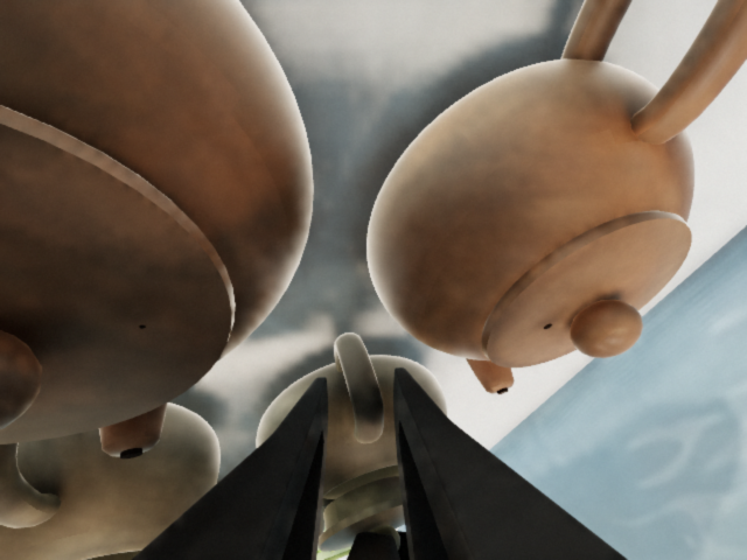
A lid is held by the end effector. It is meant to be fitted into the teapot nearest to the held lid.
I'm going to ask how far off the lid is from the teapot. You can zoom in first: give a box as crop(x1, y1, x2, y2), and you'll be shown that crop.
crop(270, 370, 460, 560)
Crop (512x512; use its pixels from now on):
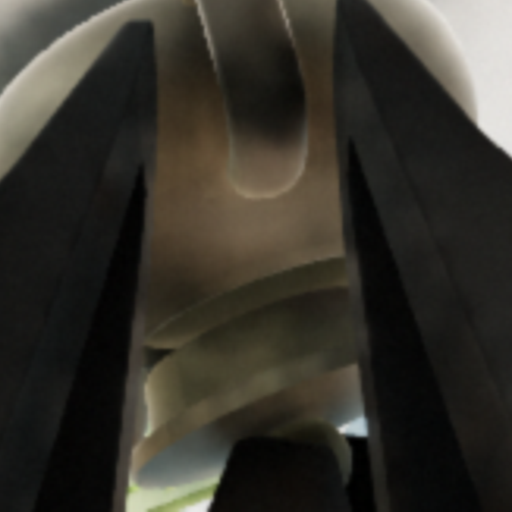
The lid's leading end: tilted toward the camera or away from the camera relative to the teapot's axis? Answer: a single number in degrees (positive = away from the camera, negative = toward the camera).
+1.1
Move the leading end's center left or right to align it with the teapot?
right
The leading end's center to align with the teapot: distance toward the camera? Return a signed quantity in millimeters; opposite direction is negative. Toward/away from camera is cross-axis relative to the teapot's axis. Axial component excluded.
+1.4
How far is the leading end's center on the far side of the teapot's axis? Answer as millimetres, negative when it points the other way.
+1.4
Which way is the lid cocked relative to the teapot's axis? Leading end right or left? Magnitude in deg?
0.8 degrees left
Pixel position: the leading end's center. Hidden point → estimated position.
[265, 340]
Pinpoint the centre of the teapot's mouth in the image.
[273, 310]
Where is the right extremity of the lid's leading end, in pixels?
[380, 294]
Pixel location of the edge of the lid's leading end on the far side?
[273, 367]
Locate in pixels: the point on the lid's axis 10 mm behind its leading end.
[287, 418]
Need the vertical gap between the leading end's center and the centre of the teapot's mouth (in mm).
3.0
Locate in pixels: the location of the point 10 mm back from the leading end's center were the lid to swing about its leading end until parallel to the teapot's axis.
[286, 418]
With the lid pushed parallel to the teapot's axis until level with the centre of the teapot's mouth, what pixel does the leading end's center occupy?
[259, 318]
